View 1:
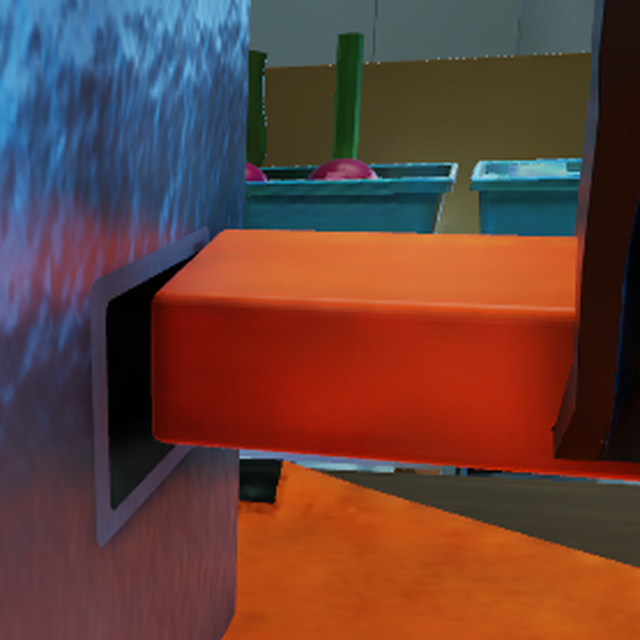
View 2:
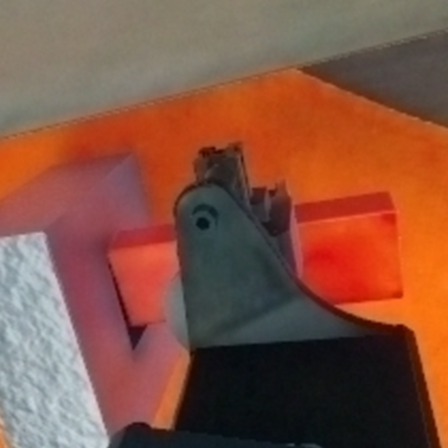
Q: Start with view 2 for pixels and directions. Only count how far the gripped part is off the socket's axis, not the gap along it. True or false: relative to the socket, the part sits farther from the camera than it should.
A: False

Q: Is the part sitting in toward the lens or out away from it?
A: in

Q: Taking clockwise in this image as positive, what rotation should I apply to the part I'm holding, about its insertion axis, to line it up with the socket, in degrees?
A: +5°

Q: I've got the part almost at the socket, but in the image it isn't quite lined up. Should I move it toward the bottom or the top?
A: bottom

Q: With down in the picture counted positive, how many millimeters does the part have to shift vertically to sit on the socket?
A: 5.8 mm
